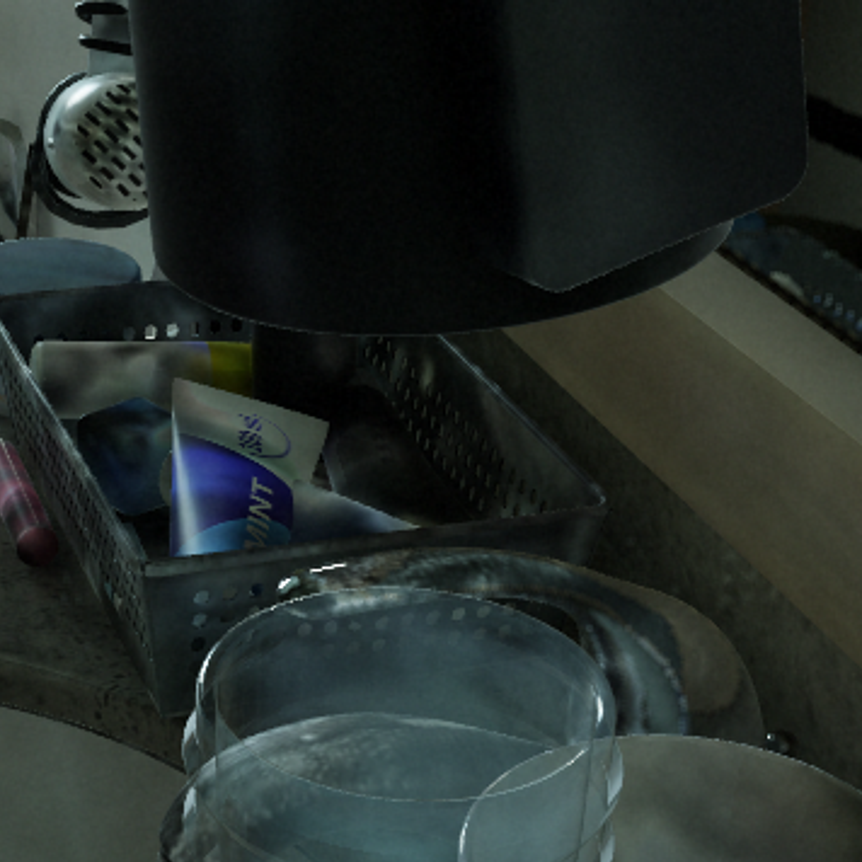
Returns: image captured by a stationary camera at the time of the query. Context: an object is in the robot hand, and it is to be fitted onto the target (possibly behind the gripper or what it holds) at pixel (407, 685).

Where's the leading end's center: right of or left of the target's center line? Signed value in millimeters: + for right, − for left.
0.1

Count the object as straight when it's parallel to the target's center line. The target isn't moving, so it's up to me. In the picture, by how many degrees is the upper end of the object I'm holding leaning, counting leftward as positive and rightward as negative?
7°

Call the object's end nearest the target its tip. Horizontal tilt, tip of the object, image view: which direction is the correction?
Left

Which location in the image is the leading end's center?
(436, 227)

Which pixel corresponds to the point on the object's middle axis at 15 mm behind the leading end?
(423, 23)

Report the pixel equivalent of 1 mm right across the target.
12.3

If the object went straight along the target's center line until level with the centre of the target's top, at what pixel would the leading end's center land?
(408, 684)
